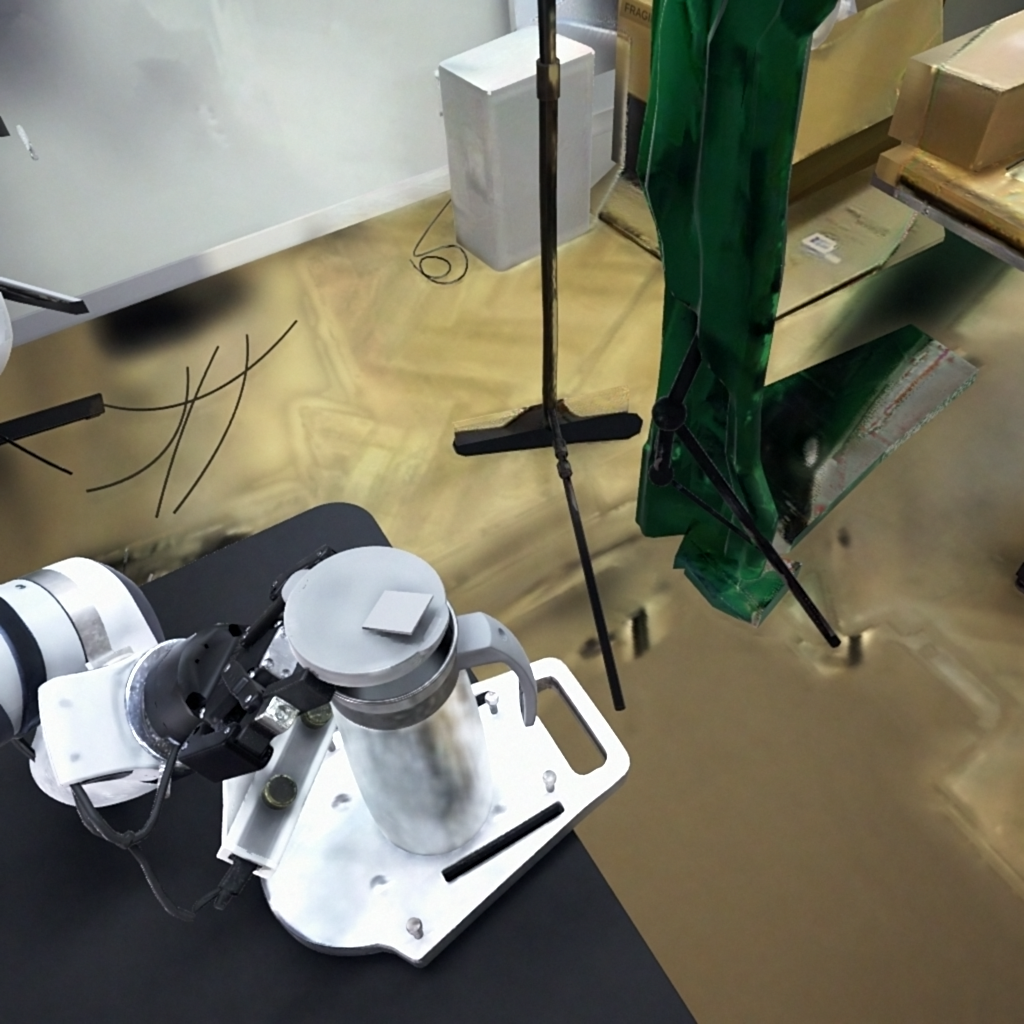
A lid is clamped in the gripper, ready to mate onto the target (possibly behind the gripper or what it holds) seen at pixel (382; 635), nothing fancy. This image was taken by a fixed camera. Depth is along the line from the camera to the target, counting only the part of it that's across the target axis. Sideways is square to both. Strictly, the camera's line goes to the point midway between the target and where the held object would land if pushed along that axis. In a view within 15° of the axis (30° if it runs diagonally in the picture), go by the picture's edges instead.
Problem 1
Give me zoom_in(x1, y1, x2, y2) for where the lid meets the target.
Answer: zoom_in(210, 490, 490, 770)
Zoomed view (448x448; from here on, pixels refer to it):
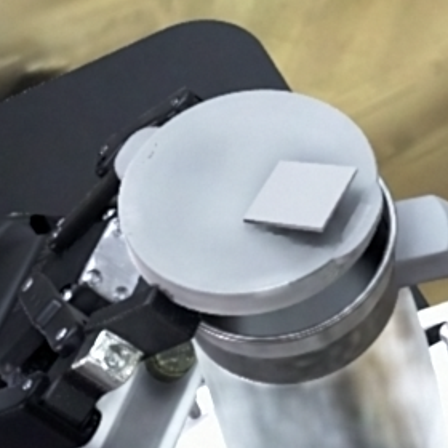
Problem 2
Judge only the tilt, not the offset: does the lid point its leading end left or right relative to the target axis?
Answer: Left
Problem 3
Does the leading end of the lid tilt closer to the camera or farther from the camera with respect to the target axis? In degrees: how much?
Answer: 4° closer
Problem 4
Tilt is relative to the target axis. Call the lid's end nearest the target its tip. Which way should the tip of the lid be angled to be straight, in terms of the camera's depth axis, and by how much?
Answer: Away from the camera, 4°
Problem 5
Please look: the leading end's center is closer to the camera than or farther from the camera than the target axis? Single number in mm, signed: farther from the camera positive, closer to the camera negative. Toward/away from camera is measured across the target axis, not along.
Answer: 5.7
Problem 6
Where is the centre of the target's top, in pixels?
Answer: (276, 232)
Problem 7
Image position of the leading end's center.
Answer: (253, 207)
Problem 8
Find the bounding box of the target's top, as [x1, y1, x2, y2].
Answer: [155, 134, 396, 342]
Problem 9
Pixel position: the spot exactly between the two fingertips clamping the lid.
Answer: (241, 197)
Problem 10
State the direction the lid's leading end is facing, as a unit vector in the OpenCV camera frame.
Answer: [0.02, 0.70, 0.72]
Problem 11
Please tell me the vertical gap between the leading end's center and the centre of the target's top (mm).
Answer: 10.3
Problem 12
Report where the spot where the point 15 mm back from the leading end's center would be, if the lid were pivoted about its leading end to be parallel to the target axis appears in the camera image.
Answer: (245, 183)
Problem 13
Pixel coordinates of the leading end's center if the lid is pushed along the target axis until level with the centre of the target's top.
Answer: (259, 224)
